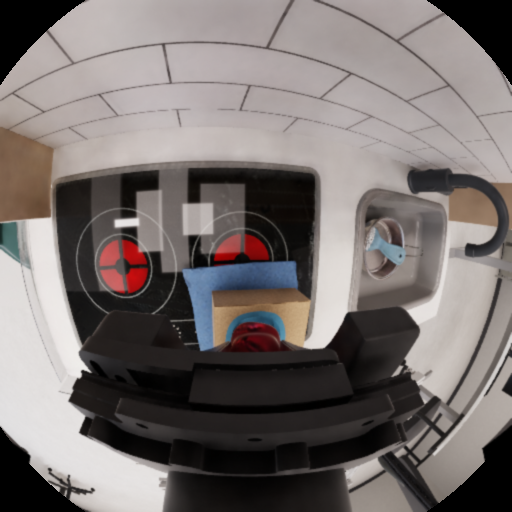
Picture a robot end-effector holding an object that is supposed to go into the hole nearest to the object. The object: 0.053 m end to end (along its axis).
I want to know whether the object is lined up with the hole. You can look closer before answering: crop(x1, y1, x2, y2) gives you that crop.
crop(210, 270, 310, 370)
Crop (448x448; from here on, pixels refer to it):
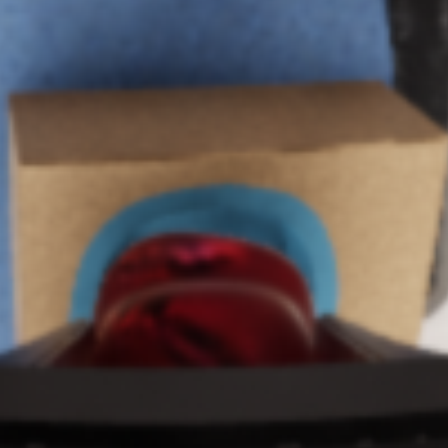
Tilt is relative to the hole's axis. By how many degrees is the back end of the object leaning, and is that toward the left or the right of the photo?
14.5°, toward the left.
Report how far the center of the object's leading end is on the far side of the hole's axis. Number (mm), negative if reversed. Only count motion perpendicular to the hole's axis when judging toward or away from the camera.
-4
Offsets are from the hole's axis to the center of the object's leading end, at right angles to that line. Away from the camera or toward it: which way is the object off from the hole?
toward
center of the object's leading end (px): [201, 310]
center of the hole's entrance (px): [206, 306]
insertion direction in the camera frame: [-0.24, -0.19, 0.95]
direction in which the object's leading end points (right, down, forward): [-0.01, -0.29, 0.96]
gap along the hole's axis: 6 mm
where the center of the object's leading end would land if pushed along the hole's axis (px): [194, 294]
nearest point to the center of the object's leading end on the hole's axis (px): [213, 322]
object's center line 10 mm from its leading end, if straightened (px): [214, 340]
